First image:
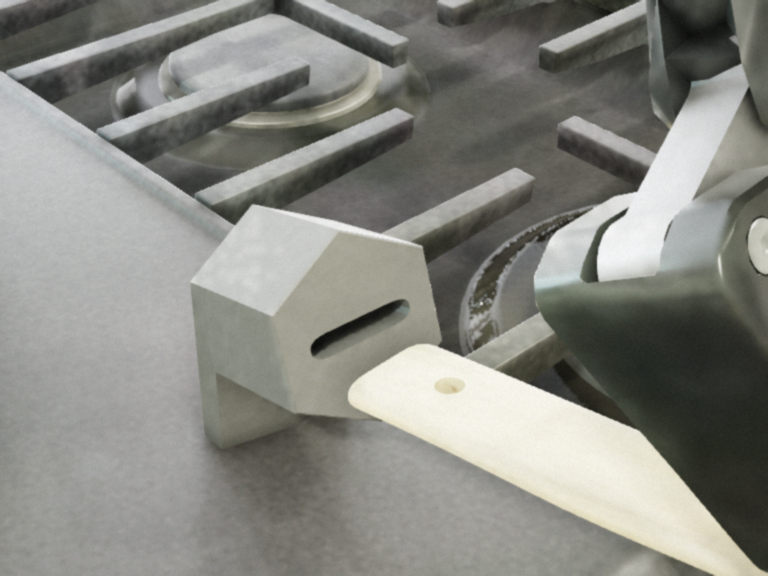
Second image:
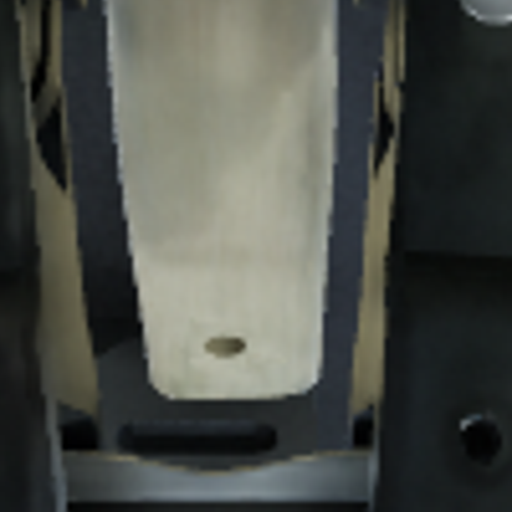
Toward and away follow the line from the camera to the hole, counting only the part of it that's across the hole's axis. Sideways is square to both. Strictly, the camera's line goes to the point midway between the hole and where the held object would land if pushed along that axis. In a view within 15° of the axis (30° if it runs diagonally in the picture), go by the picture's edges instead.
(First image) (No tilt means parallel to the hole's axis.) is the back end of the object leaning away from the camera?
yes
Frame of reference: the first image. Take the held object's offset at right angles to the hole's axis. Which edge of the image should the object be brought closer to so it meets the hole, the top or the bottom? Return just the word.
top
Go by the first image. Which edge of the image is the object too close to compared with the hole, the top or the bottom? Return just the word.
bottom
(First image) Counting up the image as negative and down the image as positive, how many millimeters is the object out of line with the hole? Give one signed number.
+6.7 mm
